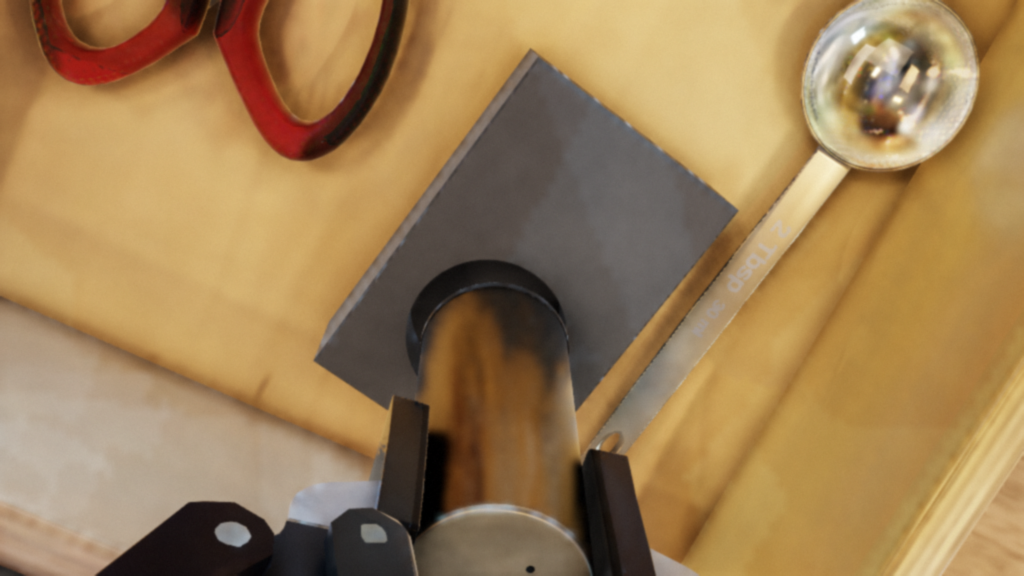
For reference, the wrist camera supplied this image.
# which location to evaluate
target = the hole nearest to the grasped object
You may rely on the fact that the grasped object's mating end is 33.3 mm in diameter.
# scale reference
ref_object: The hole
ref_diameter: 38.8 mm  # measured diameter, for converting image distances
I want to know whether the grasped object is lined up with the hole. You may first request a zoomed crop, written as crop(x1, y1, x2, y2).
crop(210, 76, 710, 576)
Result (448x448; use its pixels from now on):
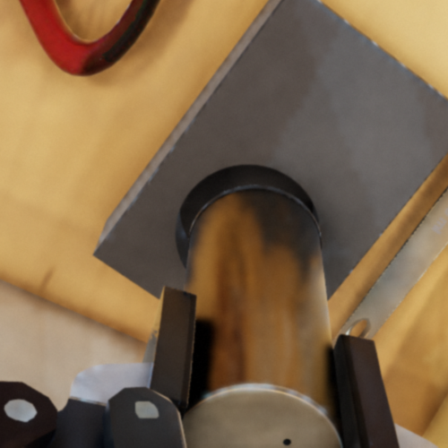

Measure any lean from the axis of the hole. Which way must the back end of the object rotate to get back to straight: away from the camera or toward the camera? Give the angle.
Toward the camera, 10°

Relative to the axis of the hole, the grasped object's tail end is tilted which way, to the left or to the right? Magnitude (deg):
1 degree left

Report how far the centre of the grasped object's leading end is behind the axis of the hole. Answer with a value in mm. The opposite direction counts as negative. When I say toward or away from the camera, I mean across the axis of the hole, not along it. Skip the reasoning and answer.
-3

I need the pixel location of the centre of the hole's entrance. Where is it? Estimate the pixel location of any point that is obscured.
(247, 234)

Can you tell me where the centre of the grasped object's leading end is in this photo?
(254, 244)

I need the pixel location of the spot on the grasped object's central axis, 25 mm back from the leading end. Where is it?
(255, 297)

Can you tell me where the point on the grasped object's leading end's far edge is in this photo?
(258, 300)

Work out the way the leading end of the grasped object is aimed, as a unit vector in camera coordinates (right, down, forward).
[-0.02, -0.43, 0.90]

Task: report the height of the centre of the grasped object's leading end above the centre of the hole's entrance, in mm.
17

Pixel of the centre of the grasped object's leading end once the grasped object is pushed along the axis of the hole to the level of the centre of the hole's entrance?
(253, 223)

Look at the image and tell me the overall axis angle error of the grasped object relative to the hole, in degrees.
10

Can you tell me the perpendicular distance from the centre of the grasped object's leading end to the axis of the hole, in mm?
3
